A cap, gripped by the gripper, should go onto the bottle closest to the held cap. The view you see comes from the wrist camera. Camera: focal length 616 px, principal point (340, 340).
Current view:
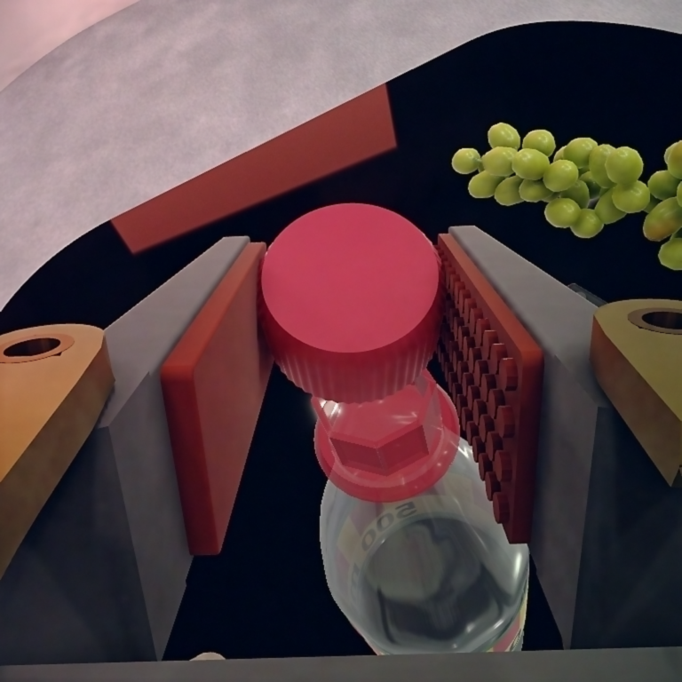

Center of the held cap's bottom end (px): (352, 323)
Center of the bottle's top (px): (372, 391)
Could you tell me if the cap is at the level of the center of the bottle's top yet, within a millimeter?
No
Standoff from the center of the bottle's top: 19.0 mm
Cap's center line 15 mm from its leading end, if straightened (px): (333, 264)
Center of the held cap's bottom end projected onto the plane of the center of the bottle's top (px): (371, 381)
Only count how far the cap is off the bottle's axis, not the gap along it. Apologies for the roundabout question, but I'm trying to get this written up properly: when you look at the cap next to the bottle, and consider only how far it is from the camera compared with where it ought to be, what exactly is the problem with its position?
It's too far from the camera
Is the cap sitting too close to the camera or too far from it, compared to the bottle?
Too far
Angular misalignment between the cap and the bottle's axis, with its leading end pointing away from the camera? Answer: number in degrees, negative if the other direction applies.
12
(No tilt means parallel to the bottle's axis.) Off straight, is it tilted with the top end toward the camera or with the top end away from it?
Top toward
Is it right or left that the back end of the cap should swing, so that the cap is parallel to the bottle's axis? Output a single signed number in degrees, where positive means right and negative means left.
-7
